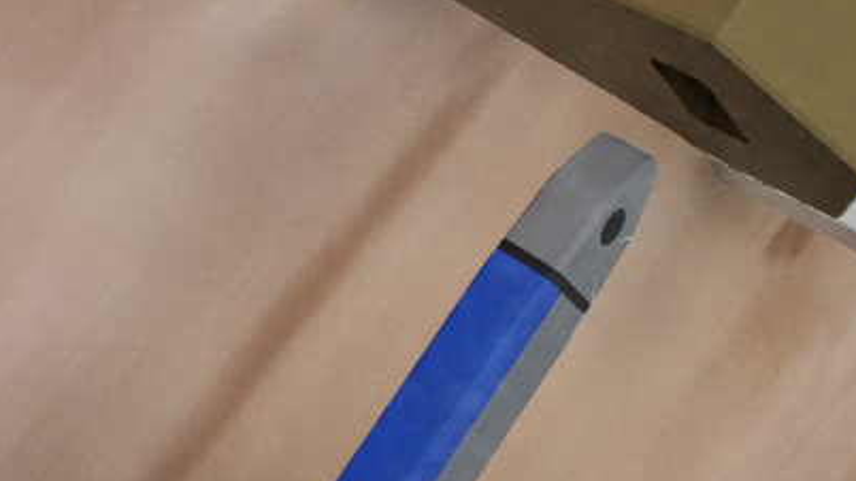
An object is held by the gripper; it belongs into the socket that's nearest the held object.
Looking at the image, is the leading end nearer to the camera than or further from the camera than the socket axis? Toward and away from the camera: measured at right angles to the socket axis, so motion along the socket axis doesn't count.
further
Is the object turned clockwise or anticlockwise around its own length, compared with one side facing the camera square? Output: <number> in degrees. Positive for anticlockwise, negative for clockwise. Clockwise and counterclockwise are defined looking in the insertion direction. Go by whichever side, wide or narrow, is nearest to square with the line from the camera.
25
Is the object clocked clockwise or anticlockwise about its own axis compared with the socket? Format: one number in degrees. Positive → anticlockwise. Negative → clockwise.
-12
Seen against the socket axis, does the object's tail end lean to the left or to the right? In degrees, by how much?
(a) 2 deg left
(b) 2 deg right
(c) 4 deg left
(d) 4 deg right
b
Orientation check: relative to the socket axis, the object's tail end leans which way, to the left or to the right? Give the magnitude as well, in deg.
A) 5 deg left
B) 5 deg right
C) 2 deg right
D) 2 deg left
C
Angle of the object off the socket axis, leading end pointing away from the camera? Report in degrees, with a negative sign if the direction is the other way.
1
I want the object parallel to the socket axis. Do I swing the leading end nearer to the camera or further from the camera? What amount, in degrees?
nearer, 1 deg
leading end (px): [632, 147]
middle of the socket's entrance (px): [699, 101]
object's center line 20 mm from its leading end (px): [517, 316]
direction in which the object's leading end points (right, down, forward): [0.56, -0.81, 0.16]
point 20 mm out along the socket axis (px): [579, 268]
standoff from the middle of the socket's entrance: 7.1 mm
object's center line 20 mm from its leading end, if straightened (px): [512, 313]
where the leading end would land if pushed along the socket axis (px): [673, 89]
